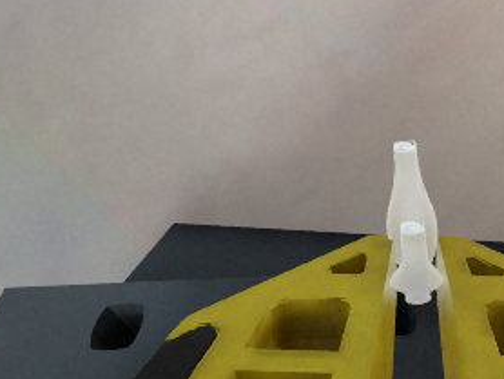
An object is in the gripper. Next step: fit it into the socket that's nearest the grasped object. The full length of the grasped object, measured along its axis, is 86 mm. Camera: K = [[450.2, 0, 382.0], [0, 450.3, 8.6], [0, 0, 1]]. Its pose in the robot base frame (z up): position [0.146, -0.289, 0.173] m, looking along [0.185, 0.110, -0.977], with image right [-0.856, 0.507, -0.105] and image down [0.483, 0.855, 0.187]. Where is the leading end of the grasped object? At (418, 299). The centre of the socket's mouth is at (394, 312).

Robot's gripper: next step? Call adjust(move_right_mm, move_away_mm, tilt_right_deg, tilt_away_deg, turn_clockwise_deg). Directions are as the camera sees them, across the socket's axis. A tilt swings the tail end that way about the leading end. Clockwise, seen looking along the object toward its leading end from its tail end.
adjust(-5.5, -3.1, 3, 13, 0)
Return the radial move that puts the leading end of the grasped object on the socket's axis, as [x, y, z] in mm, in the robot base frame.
[5.4, -2.1, 2.6]
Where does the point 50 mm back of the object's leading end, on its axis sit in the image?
(414, 256)
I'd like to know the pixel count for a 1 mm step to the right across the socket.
4.0
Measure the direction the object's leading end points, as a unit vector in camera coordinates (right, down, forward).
[0.07, 0.64, 0.77]
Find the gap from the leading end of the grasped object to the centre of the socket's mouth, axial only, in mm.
2.5 mm
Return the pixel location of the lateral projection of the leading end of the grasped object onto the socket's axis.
(394, 308)
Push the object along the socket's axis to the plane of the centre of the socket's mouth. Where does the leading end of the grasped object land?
(417, 302)
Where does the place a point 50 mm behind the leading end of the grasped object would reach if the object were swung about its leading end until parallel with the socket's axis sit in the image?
(433, 192)
